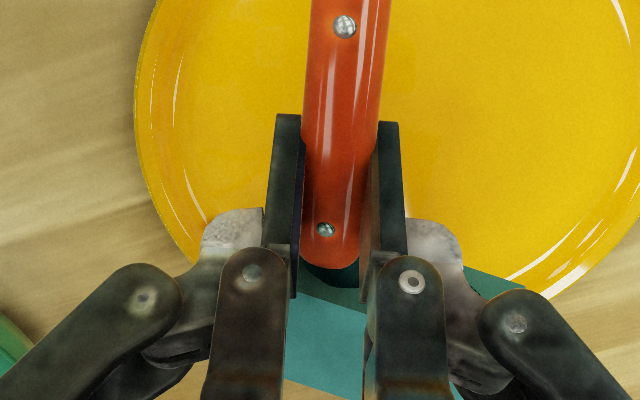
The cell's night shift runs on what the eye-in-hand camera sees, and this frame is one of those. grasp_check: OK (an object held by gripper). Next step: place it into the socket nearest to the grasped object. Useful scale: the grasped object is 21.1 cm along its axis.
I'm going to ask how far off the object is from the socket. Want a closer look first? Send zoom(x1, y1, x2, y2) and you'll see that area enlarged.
zoom(230, 80, 500, 350)
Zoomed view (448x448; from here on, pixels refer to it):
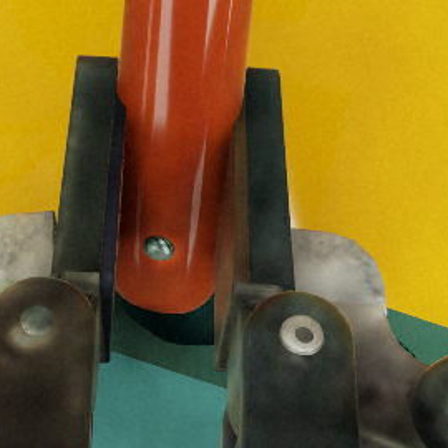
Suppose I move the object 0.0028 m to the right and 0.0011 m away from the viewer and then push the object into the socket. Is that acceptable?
No. Swing the object's back end 12° to the right and 4° toward the viewer, pivoting on its leading end. Then make that move, and push it straight in.
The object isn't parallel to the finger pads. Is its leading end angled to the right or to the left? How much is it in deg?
1° right
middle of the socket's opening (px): (178, 304)
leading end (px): (160, 300)
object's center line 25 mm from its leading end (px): (171, 176)
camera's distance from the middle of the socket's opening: 15.8 cm
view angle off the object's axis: 45°
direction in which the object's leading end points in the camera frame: [-0.05, 0.77, 0.63]
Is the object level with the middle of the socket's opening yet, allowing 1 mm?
yes
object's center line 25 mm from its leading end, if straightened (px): (204, 196)
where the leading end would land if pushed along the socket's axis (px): (160, 302)
